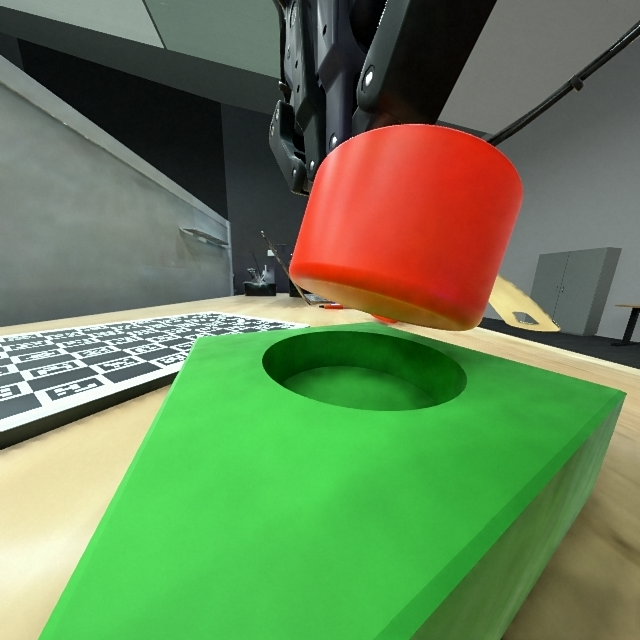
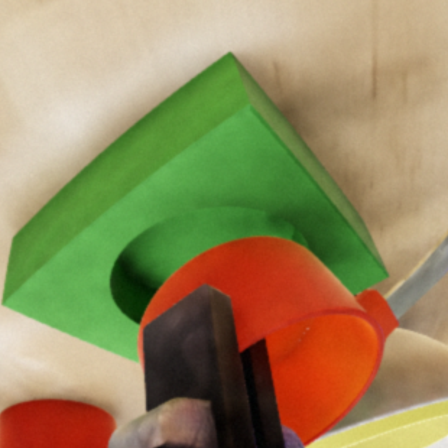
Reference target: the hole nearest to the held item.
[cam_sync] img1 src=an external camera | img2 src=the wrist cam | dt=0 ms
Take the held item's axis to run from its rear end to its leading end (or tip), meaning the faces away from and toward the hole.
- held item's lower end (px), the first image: [369, 307]
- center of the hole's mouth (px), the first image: [355, 352]
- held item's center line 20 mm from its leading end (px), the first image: [387, 253]
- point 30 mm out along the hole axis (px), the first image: [359, 268]
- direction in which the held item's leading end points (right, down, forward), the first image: [-0.31, 0.95, 0.02]
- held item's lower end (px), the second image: [233, 320]
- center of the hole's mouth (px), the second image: [212, 281]
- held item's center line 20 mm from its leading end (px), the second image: [264, 366]
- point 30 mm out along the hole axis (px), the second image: [227, 363]
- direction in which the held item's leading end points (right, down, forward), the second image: [-0.48, -0.61, 0.64]
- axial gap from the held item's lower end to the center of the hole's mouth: 17 mm
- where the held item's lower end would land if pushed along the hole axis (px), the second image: [224, 276]
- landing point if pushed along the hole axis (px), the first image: [366, 351]
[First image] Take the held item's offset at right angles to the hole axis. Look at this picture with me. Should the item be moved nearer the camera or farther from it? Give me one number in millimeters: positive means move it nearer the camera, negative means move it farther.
+2 mm
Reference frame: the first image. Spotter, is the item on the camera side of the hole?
No
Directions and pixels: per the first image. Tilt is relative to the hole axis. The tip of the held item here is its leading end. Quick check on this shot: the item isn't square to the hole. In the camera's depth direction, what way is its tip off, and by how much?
Toward the camera, 13°
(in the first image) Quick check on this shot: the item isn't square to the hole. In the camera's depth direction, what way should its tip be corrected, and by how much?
Away from the camera, 13°
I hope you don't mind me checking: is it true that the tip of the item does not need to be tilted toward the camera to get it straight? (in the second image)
No
